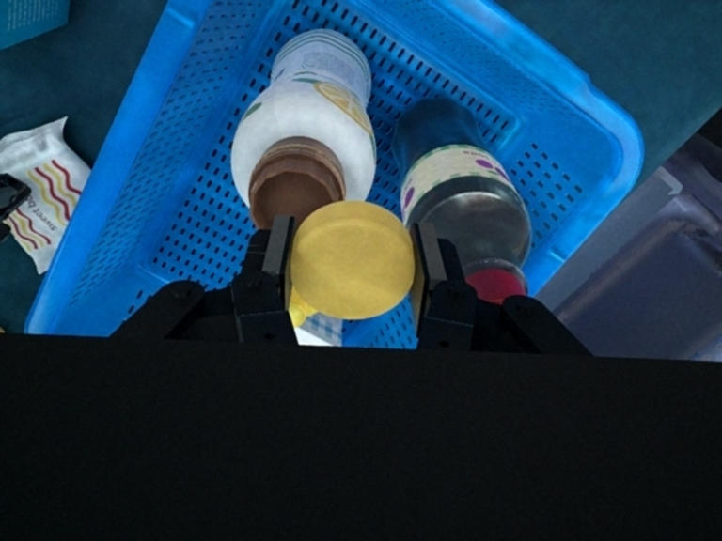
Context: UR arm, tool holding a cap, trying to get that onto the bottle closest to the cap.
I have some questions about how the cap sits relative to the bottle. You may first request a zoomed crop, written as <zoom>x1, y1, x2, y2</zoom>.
<zoom>210, 60, 580, 430</zoom>
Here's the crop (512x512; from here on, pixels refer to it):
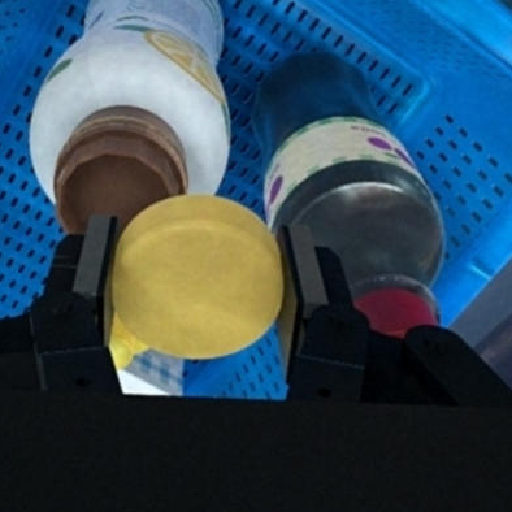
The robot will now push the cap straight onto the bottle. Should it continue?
No. Tilt the cap's rear end 7° nearer to the camera, pivoting on its leading end. Move the cap 22.8 mm to the left and 3.4 mm further from the camera. Then slide it straight on.
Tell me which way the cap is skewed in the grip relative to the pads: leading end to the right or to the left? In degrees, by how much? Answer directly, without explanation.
1° right
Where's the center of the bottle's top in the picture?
[116, 207]
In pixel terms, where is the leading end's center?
[197, 263]
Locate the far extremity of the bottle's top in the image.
[111, 261]
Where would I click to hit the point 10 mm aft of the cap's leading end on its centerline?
[197, 287]
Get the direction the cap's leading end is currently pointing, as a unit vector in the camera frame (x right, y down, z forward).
[0.00, -0.60, 0.80]
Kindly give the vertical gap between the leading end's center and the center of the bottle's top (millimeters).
33.3
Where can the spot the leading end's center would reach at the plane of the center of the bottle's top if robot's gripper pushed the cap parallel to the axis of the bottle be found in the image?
[198, 206]
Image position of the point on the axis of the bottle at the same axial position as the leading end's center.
[103, 264]
